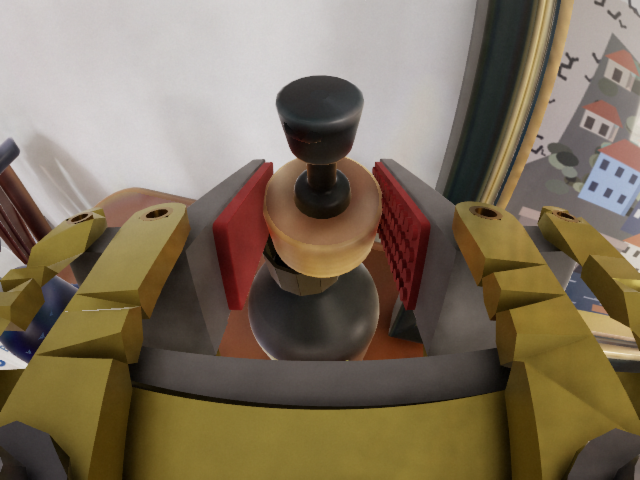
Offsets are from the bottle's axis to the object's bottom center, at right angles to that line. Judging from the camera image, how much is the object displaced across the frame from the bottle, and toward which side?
8 mm toward the right

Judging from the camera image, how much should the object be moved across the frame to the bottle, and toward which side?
8 mm toward the left

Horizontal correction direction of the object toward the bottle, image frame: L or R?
L

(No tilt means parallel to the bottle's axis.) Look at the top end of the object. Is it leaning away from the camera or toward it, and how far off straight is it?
Toward the camera, 7 degrees

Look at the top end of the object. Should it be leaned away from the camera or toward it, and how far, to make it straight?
Away from the camera, 7 degrees

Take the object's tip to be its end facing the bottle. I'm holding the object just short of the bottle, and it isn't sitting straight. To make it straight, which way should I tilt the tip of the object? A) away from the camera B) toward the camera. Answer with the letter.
B
